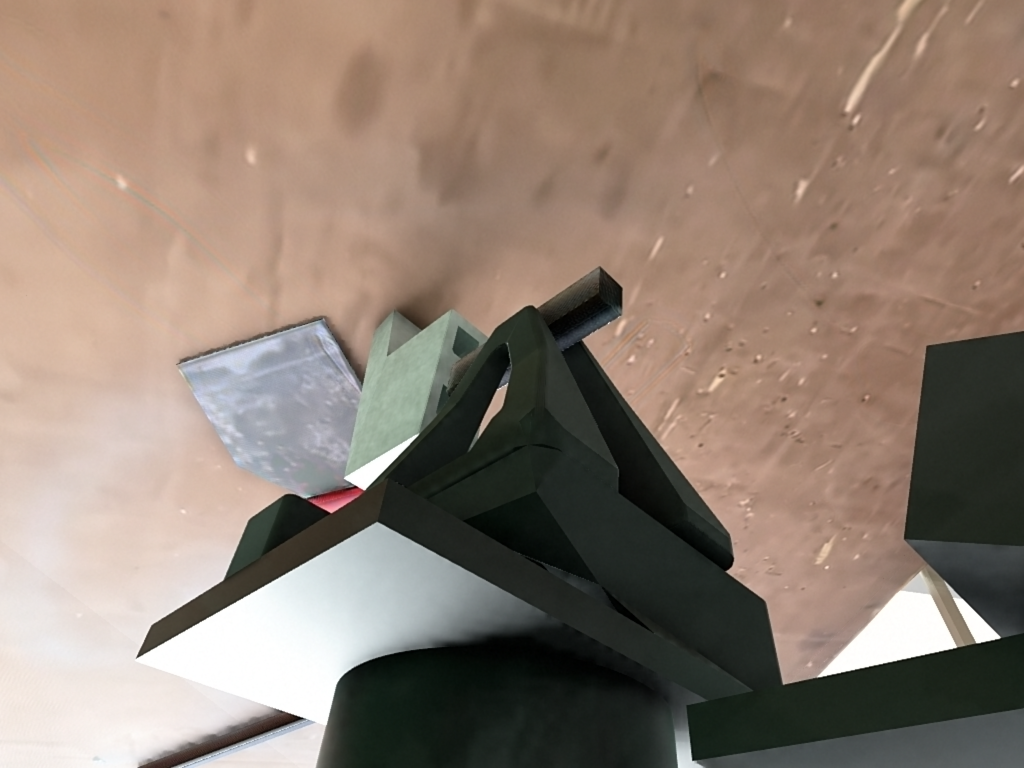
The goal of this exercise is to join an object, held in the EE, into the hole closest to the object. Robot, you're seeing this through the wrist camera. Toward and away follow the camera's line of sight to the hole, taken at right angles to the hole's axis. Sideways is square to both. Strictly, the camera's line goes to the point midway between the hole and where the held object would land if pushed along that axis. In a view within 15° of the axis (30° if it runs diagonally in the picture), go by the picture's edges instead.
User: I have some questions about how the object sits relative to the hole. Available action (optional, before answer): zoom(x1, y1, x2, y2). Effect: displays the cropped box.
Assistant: zoom(400, 340, 510, 450)
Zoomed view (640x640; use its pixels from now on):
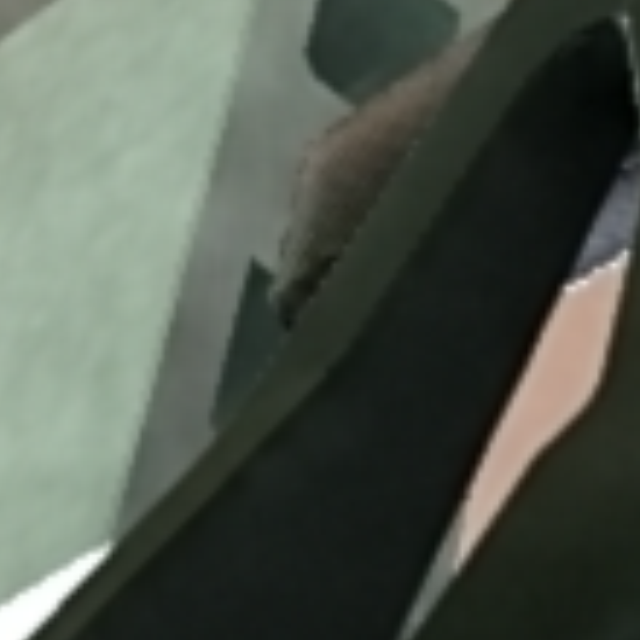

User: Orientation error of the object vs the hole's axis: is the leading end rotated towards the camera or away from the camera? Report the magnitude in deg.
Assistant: Away, 1°

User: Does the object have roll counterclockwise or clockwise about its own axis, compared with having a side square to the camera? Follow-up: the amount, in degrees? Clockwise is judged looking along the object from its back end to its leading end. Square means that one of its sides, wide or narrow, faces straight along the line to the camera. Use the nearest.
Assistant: Counterclockwise, 34°

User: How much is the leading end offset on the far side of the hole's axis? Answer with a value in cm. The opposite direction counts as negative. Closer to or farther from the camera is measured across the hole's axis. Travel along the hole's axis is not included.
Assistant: -0.40

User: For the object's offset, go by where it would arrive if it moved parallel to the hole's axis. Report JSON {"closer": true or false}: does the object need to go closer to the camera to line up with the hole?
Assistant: {"closer": false}

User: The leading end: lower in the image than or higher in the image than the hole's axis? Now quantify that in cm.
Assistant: Higher, 0.39 cm

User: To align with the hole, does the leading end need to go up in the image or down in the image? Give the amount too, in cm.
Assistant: Down, 0.39 cm

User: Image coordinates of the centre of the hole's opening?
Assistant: [298, 394]

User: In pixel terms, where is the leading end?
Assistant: [352, 273]

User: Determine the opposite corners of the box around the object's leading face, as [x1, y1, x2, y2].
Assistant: [264, 142, 435, 407]

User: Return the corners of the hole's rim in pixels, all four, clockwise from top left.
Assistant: [250, 256], [386, 354], [346, 534], [204, 436]

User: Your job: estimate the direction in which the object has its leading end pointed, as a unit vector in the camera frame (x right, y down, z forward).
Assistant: [-0.70, 0.40, 0.59]

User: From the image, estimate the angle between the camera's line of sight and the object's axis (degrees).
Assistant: 50°

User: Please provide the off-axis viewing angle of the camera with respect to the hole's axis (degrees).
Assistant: 49°

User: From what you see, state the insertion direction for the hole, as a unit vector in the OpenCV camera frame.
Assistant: [-0.70, 0.42, 0.57]

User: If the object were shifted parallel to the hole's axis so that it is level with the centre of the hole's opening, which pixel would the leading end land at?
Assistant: [217, 358]
